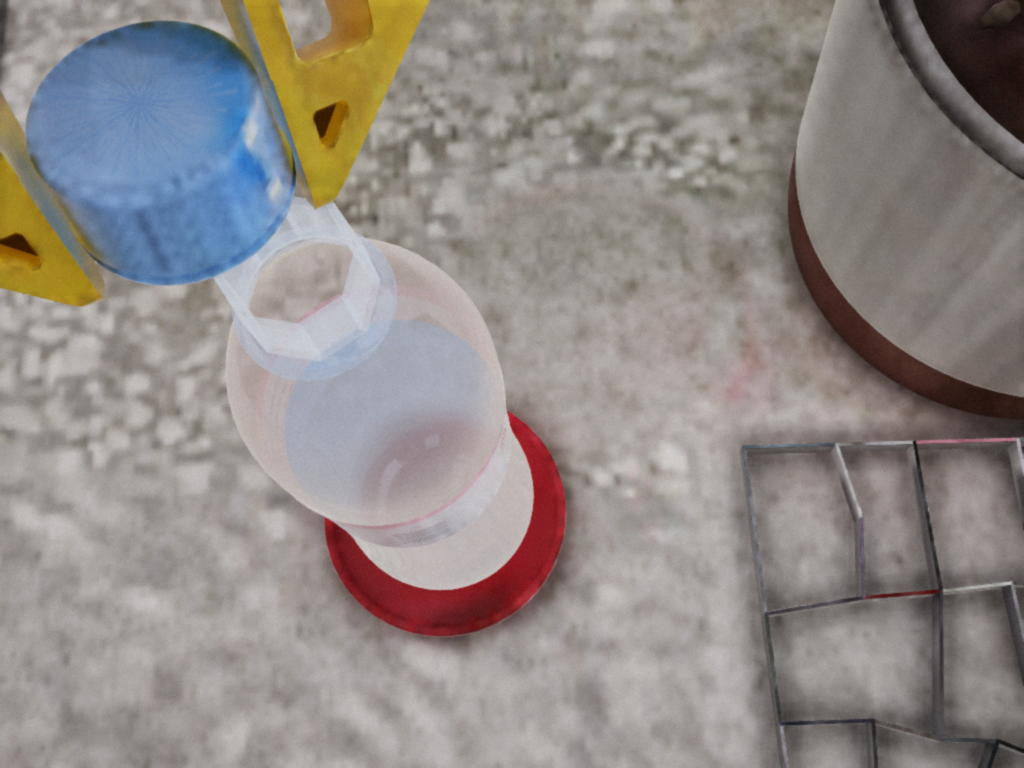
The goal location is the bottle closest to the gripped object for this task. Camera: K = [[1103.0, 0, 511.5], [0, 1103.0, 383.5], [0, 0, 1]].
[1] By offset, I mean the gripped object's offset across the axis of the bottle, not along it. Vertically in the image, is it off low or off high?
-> Low

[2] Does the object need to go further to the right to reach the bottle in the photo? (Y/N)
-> Y

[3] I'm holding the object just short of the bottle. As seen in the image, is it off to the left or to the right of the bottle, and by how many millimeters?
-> To the left, 5.0 mm

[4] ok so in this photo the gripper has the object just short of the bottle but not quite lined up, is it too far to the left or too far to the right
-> too far to the left

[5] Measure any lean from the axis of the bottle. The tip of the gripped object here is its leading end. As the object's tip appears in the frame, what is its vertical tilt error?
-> Tip tilted down

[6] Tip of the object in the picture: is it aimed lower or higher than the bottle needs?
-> lower

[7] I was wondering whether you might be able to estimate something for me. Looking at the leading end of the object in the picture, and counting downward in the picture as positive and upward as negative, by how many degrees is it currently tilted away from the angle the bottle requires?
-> +9°
